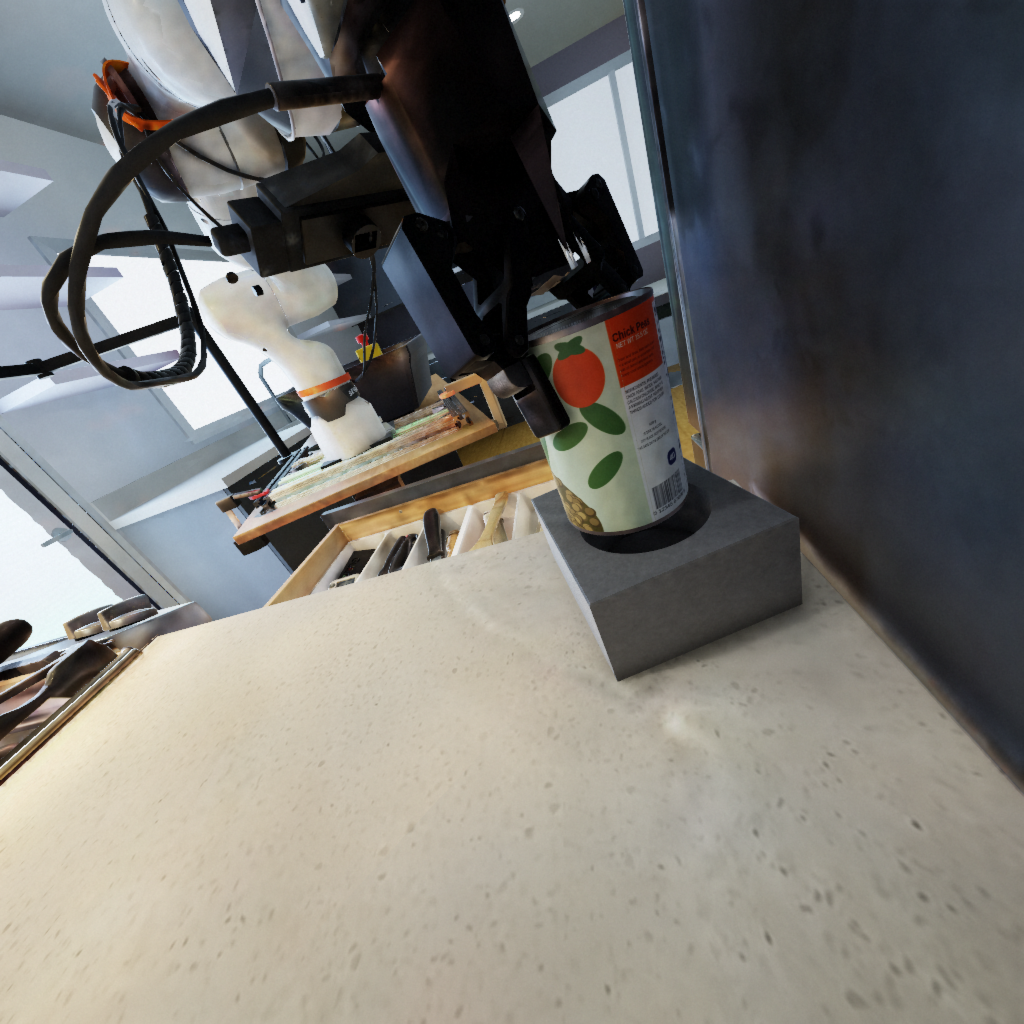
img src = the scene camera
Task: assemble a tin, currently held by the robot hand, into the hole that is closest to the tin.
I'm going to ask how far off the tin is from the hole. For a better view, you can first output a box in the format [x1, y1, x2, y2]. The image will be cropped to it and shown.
[440, 280, 840, 680]
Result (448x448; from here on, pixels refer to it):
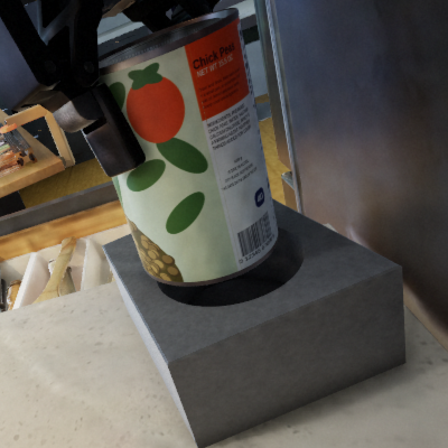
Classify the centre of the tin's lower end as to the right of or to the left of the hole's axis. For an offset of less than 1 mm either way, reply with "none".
Left
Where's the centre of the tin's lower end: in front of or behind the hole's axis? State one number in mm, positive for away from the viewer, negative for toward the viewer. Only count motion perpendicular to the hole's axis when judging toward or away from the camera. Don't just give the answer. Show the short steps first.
Bottom at (207, 246), hole at (225, 261)
Gap along the axis ≈ 2.9 mm
Pushed straight in, it lands at (208, 251)
Its miss has a component of 13.8 px away from the viewer
Scale that way ≈ 0.95 px/mm
Offset = 13.8 / 0.95 = 14.5 mm
Final answer: +14.5
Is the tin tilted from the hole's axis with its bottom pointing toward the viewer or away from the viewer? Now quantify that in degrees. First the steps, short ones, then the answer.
If it were straight, the tin would be seen about 60° from end-on
It's seen about 60° from end-on
Its upper end leans 60 - 60 = 0°
Final answer: 0°
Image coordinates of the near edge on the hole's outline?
(237, 303)
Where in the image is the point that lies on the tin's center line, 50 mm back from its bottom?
(185, 165)
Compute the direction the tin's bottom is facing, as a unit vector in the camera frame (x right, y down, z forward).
[0.35, 0.82, 0.45]
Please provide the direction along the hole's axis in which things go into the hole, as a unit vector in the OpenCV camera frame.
[0.36, 0.82, 0.45]
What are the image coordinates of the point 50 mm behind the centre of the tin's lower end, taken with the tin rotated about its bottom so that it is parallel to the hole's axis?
(184, 165)
